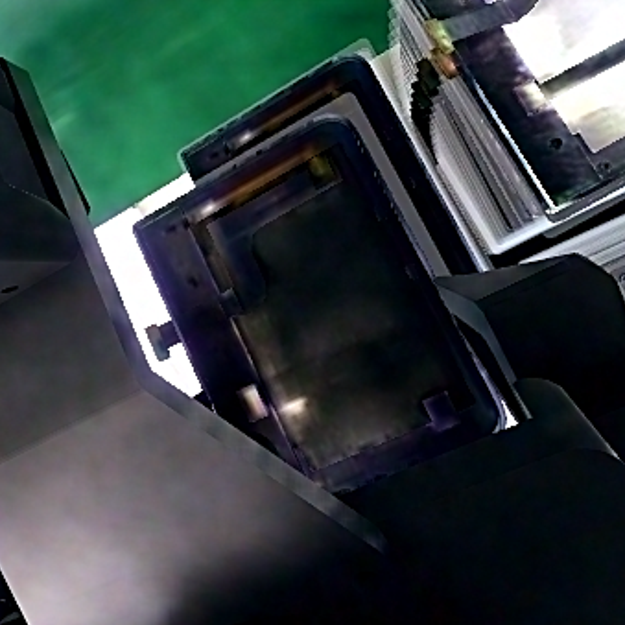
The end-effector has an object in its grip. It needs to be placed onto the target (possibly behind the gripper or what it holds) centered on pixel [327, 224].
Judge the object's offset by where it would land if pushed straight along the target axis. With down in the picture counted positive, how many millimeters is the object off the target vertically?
35.3 mm

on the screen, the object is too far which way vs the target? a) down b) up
a

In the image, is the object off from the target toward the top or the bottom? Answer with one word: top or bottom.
bottom

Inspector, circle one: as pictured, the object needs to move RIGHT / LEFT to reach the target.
Right
